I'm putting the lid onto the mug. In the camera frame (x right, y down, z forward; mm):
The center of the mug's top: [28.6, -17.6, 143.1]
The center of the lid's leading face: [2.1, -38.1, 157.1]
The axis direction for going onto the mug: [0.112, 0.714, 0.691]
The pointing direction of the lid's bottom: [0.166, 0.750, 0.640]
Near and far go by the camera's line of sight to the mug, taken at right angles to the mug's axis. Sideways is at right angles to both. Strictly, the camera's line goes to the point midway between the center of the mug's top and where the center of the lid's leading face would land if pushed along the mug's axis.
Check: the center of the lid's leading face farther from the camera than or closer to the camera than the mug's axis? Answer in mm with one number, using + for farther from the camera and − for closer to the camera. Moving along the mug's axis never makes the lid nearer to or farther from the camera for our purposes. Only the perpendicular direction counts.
+23
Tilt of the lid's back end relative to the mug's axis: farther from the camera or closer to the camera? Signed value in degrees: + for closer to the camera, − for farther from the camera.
-3
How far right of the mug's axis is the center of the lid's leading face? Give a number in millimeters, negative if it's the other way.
-27
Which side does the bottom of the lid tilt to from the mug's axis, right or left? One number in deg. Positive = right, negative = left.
+3
